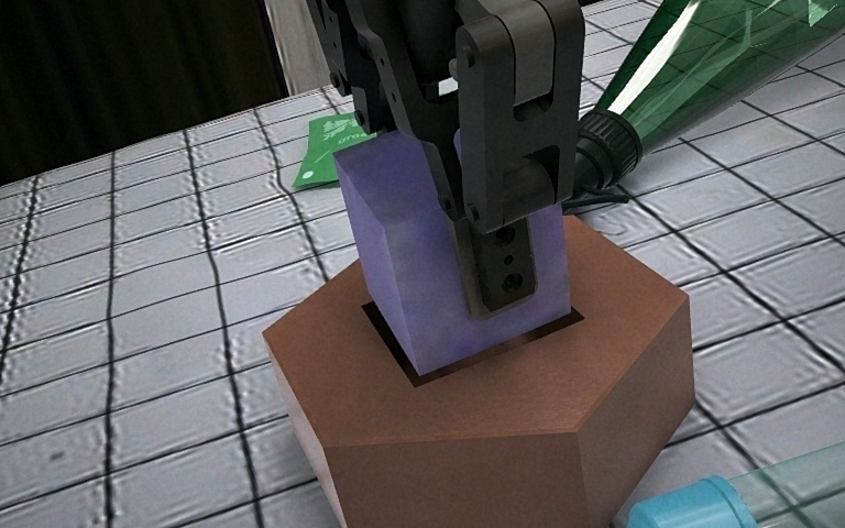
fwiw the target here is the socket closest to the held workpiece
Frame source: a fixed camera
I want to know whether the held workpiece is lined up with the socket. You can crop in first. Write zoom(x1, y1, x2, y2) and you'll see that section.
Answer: zoom(220, 78, 670, 528)
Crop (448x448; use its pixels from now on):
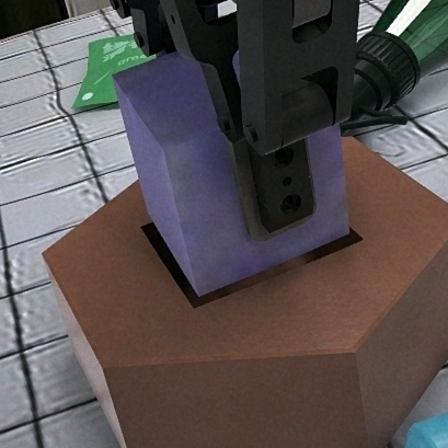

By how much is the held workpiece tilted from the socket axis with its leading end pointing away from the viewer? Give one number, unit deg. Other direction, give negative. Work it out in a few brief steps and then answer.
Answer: Leading end at [242, 222]
10 mm back along its center line: [237, 198]
If it were straight, that would be at [237, 196]
The difference has a component of 1.8 px toward the viewer
At about 1.6 px/mm, that's 1.8 / 1.6 = 1.1 mm
Its top leans asin(1.1 / 10) = 6° that way, so its leading end points away from the viewer
Final answer: 6

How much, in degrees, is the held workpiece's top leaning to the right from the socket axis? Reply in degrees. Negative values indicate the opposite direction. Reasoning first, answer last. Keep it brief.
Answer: Leading end at [242, 222]
10 mm back along its center line: [237, 198]
If it were straight, that would be at [237, 196]
The difference has a component of 0.3 px to the right
At about 3.17 px/mm, that's 0.3 / 3.17 = 0.1 mm
Its top leans asin(0.1 / 10) = 1° that way, so its leading end points to the left
Final answer: 1

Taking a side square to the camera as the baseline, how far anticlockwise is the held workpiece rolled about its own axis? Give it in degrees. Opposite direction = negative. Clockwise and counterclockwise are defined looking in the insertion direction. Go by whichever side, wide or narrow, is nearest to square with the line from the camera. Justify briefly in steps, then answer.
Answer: Across its leading end, its midline runs from [169, 252] to [312, 194]
Square to the camera, that would run from [164, 237] to [320, 208]
So it's rolled about 19° anticlockwise
Final answer: 19

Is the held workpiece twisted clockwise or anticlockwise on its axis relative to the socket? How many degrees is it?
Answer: 0 degrees
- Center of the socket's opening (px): [244, 233]
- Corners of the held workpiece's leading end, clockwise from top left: [143, 213], [278, 159], [350, 233], [199, 297]
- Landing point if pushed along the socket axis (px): [244, 233]
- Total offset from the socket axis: 0.1 mm
